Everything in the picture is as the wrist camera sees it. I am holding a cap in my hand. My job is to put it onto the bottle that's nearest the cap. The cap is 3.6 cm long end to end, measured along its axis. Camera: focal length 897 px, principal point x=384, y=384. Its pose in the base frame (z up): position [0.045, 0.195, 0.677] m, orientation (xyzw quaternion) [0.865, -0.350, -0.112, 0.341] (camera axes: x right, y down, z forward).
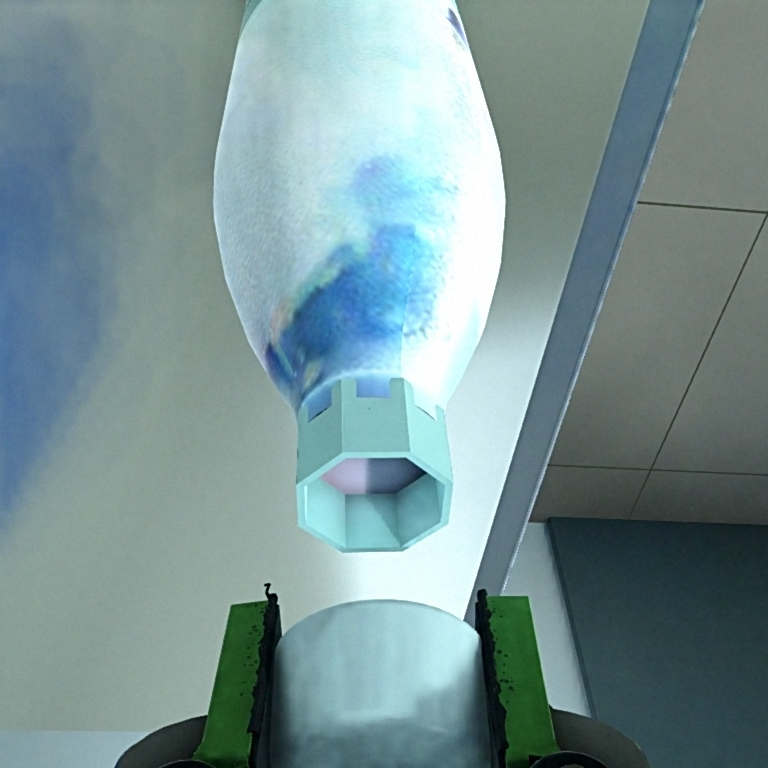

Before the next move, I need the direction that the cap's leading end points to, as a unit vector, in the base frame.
[0.03, -0.02, -1.00]
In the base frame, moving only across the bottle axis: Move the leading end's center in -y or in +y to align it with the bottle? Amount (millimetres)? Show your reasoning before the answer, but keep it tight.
Move right ≈ 0.2 mm, along [0.75, -0.67, 0.00]
Move away from the camera ≈ -8.8 mm, along [-0.67, -0.75, 0.00]
y: 0.2 × -0.67 + -8.8 × -0.75 = 6.5 mm
=> 6.5 mm +y
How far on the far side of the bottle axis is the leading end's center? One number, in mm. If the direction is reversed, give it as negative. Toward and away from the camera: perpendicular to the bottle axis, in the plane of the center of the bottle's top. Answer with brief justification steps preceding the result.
Leading end at x=380, y=655, bottle at x=374, y=505
Gap along the axis ≈ 24.5 mm
Pushed straight on, it lands at x=375, y=536
Its miss has a component of 31.1 px away from the camera
Scale that way ≈ 3.55 px/mm
Offset = 31.1 / 3.55 = 8.8 mm
=> 8.8
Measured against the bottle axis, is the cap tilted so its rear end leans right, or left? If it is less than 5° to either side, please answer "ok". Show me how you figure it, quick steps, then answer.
Leading end at x=380, y=655
10 mm back along its center line: x=381, y=713
If it were straight, that would be at x=383, y=712
The difference has a component of 2.4 px left
At about 6.45 px/mm, that's 2.4 / 6.45 = 0.4 mm
Its rear end leans asin(0.4 / 10) = 2° that way, so its leading end points right
=> ok
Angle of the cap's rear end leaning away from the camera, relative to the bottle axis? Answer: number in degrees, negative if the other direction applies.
1
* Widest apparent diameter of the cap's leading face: 211 px
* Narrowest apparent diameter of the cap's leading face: 113 px
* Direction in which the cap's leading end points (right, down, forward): [-0.01, -0.68, 0.74]
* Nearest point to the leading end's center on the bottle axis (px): x=380, y=624
